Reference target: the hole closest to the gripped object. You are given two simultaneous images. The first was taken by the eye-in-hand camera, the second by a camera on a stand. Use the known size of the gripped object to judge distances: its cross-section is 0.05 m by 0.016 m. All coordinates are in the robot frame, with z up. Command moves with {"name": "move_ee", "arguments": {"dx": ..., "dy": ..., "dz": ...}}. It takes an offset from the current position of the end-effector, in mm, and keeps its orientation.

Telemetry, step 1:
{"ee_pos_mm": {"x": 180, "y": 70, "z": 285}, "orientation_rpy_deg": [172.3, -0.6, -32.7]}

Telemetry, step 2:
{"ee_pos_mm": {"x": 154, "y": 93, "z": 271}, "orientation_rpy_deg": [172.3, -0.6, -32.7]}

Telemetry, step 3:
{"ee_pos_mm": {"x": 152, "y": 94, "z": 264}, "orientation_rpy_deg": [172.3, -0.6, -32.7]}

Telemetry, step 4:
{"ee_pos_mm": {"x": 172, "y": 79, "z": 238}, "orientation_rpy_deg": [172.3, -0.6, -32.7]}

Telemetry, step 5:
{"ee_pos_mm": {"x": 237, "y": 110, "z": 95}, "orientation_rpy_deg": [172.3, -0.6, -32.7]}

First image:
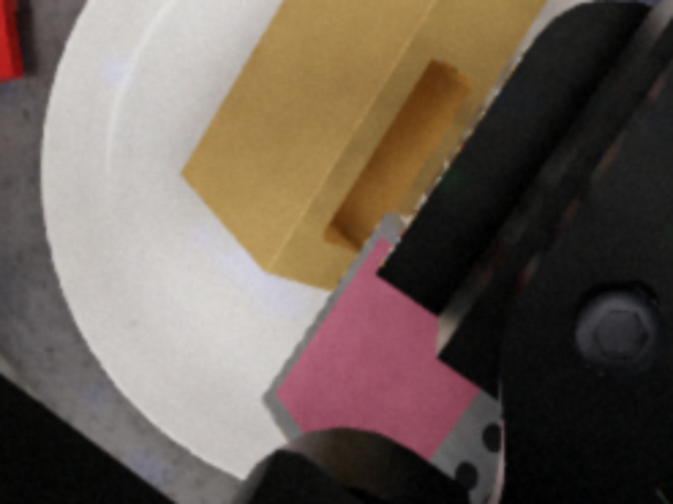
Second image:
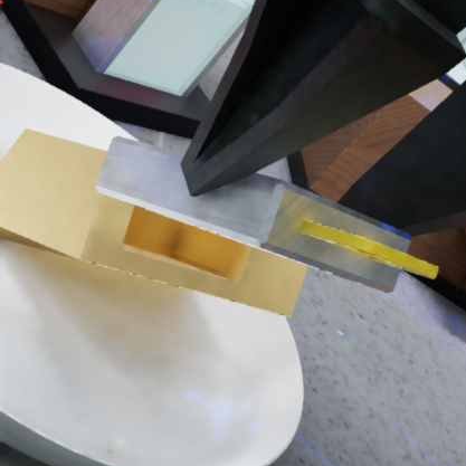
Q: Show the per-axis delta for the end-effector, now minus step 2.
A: {"x": 83, "y": 17, "z": -176}
